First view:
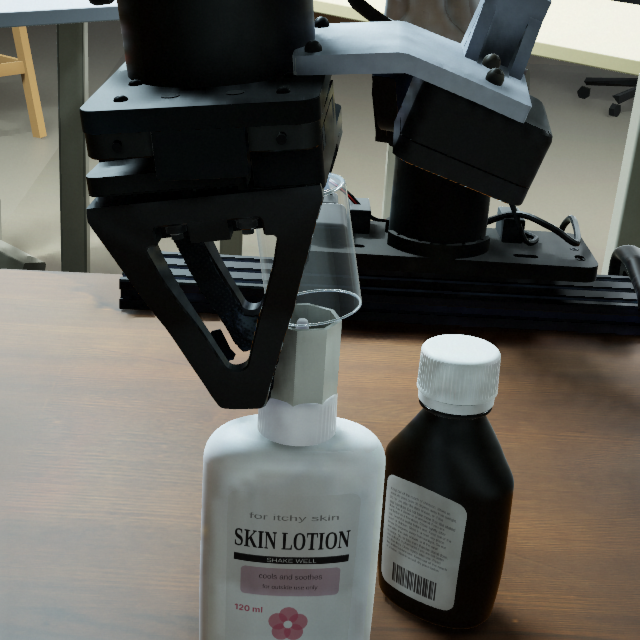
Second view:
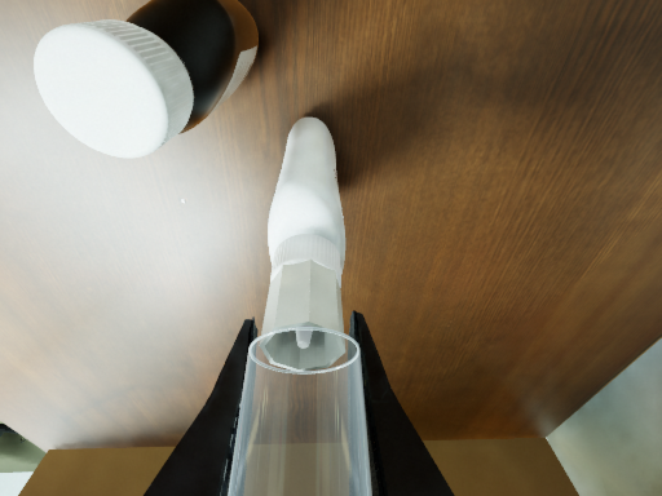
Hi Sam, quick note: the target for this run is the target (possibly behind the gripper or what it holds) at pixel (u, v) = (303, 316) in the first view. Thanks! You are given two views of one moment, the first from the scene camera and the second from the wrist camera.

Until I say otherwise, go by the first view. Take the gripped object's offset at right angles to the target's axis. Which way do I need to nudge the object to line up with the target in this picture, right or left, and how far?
Left, 3.6 mm
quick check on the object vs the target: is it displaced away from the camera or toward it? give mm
toward the camera, 0.6 mm
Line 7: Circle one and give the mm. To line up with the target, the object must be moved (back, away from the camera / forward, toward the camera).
Back, away from the camera, 0.6 mm
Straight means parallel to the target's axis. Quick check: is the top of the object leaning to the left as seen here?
Yes.
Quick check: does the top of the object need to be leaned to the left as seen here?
No.
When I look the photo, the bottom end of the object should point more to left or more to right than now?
left
